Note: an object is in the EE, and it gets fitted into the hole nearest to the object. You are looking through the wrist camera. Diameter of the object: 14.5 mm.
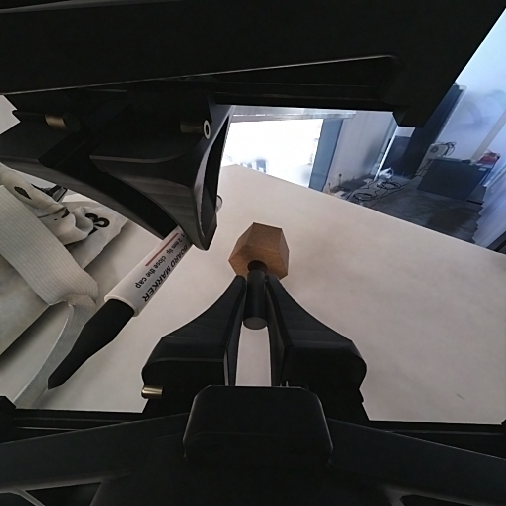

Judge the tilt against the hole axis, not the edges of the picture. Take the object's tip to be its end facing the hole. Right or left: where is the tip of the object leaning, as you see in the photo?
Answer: left

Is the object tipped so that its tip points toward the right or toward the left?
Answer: Its tip points toward the left.

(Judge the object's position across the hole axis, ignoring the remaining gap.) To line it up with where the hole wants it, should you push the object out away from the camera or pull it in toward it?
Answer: Push out

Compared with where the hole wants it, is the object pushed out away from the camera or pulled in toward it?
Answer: Pulled in
